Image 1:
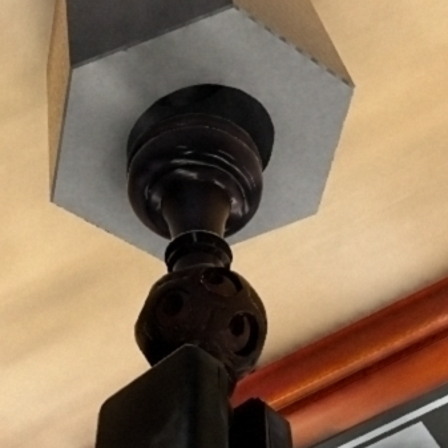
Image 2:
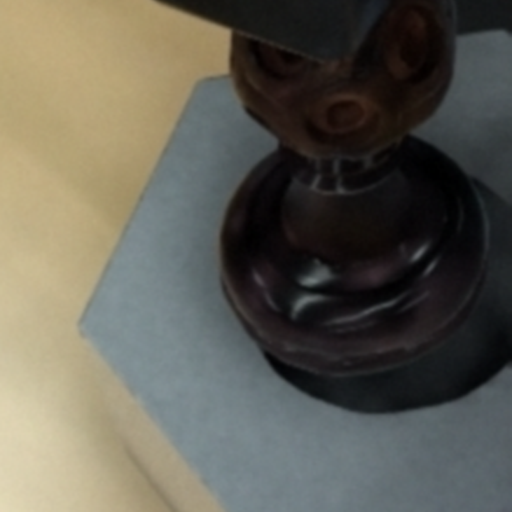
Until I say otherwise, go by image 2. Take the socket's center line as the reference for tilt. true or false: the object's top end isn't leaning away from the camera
false

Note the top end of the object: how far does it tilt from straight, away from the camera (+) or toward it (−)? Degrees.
7°

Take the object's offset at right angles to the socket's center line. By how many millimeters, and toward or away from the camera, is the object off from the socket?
0.9 mm away from the camera.

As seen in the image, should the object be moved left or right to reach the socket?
Right
